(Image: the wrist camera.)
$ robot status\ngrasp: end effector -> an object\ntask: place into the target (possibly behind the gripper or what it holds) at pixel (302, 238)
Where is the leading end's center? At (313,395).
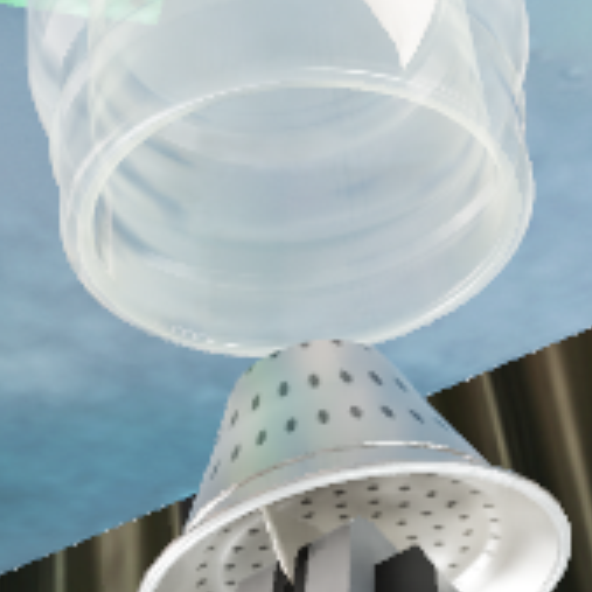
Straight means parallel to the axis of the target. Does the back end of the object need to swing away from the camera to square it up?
Yes
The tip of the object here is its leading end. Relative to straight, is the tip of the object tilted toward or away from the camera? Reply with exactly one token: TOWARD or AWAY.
AWAY
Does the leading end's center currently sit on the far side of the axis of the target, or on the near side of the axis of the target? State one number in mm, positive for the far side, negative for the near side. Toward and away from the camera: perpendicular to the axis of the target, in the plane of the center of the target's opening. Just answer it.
7.4
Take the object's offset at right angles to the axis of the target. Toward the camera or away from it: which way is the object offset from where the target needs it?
Away
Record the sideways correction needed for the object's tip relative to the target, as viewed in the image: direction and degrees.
Right, 5°
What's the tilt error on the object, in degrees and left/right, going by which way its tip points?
5° left
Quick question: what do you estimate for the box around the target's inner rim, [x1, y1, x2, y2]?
[90, 90, 507, 349]
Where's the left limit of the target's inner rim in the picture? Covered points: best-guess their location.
(94,261)
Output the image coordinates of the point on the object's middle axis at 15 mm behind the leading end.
(337,500)
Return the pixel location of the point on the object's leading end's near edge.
(305,337)
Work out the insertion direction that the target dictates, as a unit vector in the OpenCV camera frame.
[-0.12, -0.89, 0.45]
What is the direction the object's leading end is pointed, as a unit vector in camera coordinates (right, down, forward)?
[-0.20, -0.80, 0.56]
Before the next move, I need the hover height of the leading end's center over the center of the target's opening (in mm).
17.2 mm
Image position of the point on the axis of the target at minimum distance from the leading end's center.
(317,362)
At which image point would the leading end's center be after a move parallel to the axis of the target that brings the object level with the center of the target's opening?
(299,275)
